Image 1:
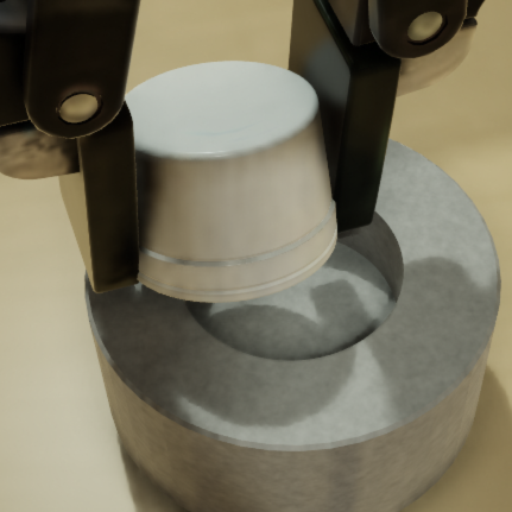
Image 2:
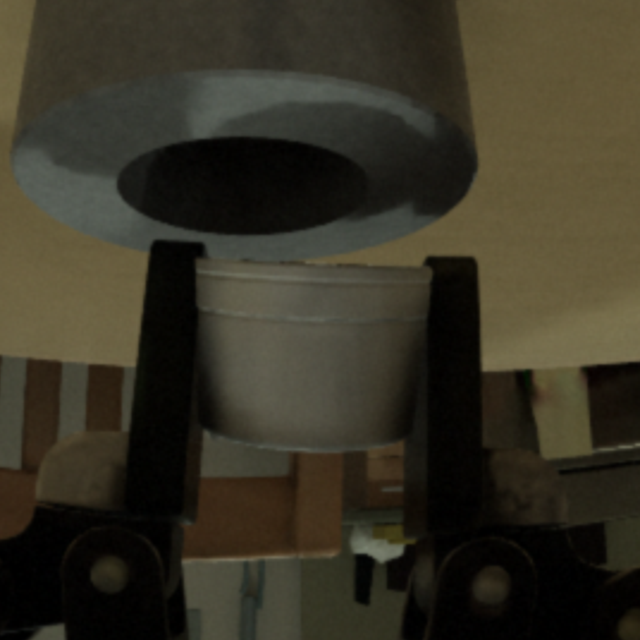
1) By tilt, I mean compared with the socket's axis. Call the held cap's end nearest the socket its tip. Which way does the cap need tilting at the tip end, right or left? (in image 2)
Left
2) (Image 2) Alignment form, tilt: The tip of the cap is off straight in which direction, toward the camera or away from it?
The tip is off straight by 18° toward the camera.
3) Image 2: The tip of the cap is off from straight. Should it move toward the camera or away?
away
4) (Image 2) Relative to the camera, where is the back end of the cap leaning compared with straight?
Away from the camera
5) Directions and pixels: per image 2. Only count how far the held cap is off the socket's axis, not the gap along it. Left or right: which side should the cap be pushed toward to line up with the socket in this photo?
left
